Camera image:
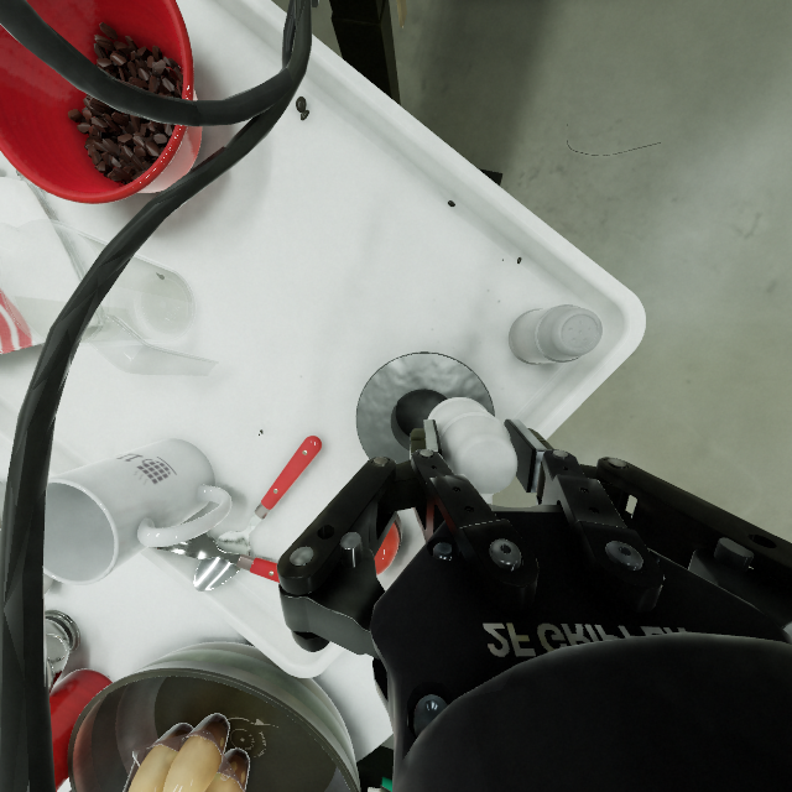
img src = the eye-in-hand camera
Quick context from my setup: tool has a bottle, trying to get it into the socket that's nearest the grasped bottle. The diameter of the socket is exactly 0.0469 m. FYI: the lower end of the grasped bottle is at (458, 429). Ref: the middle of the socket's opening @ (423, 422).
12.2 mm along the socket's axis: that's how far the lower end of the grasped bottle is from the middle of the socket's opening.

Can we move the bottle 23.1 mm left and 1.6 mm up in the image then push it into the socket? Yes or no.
No. Swing the bottle's tail end 5 deg left and 2 deg down in the image, pivoting on its leading end. Then make that move, and push it straight in.

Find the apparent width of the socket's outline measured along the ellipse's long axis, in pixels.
67

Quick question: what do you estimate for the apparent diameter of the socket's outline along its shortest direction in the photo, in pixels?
65

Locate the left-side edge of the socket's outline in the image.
(390, 421)

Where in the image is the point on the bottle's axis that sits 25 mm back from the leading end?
(466, 439)

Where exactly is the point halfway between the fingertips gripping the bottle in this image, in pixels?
(468, 435)

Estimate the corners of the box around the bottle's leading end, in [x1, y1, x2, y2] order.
[425, 397, 492, 461]

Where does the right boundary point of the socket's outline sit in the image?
(457, 423)

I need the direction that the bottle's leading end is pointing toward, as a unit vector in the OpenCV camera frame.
[0.03, -0.11, 0.99]

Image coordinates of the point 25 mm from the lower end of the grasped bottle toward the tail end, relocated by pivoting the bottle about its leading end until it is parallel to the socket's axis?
(462, 441)

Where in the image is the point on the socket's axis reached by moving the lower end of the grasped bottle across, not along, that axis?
(423, 426)

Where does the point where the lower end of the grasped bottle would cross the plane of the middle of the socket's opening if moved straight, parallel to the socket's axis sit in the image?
(457, 425)
